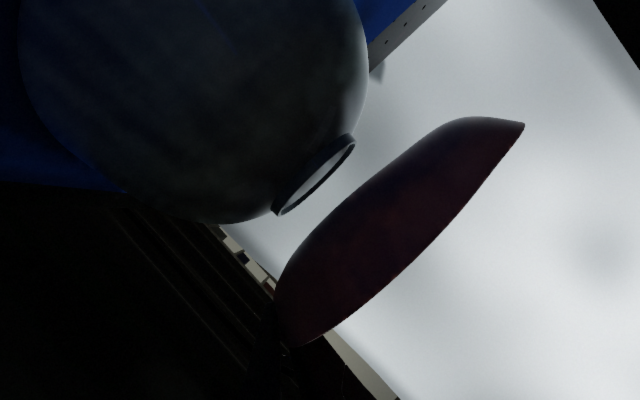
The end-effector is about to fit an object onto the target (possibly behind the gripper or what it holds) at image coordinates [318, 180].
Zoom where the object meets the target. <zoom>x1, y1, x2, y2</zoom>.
<zoom>250, 90, 540, 380</zoom>
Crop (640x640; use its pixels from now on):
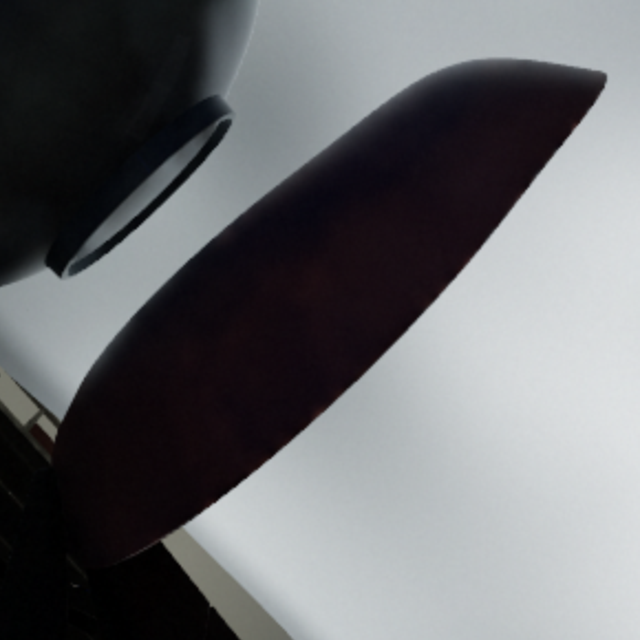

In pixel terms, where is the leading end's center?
[227, 260]

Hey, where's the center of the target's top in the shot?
[150, 200]

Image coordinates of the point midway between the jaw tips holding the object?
[68, 473]

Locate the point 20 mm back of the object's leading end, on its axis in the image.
[284, 321]

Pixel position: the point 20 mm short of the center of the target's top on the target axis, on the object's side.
[208, 260]

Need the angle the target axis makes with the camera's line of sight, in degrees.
83 deg

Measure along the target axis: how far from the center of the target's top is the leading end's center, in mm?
23.4 mm

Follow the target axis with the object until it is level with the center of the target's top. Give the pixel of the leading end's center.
[161, 192]

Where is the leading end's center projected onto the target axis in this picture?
[217, 271]

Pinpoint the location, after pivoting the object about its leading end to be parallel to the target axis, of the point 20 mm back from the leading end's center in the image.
[283, 320]

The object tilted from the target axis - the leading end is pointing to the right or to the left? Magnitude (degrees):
0 deg

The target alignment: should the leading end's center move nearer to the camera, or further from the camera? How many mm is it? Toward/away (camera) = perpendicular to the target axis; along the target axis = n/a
Unclear from this view: probably between 19.0 mm nearer and 0.0 mm. I'd look again from closer, or from another side.

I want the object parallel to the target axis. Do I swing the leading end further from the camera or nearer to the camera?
nearer
